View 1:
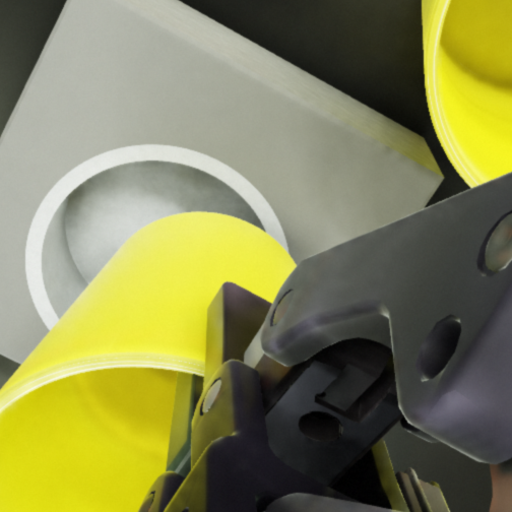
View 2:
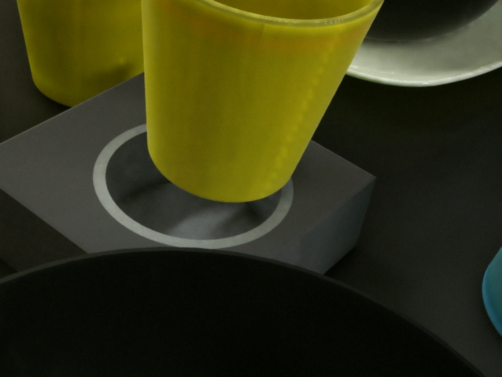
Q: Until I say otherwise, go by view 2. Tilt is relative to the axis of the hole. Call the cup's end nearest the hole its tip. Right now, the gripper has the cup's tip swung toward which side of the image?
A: Left

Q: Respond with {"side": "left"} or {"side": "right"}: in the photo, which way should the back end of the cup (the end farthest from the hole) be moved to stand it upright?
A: {"side": "left"}

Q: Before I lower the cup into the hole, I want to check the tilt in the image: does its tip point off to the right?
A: No

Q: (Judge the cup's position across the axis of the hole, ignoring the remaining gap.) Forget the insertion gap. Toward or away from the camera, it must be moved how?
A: Toward the camera

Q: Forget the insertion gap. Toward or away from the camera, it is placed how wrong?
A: Too far away from the camera

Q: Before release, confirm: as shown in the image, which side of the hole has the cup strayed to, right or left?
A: Right

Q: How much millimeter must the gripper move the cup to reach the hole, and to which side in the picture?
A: 8.4 mm to the left

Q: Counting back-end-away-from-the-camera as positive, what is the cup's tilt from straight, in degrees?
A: -2.9 degrees
